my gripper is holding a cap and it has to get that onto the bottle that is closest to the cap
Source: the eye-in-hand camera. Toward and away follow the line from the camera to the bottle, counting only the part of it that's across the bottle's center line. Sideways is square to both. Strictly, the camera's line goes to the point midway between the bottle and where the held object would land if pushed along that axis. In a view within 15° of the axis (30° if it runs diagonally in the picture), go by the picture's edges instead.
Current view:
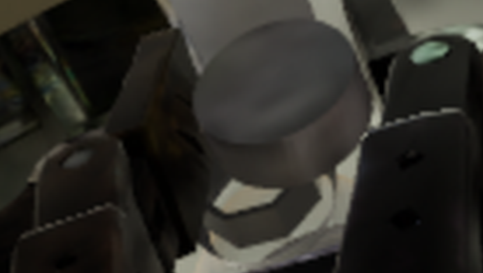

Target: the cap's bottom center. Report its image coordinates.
(293, 122)

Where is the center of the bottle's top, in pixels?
(248, 165)

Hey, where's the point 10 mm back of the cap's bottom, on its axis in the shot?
(274, 80)

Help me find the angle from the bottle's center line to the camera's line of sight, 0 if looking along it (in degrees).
45

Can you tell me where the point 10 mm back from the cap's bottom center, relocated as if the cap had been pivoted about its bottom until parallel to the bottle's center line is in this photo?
(275, 80)

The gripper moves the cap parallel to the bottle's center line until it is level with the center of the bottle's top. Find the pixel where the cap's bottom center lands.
(303, 145)

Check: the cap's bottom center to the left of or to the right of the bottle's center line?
right

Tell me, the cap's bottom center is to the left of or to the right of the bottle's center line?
right
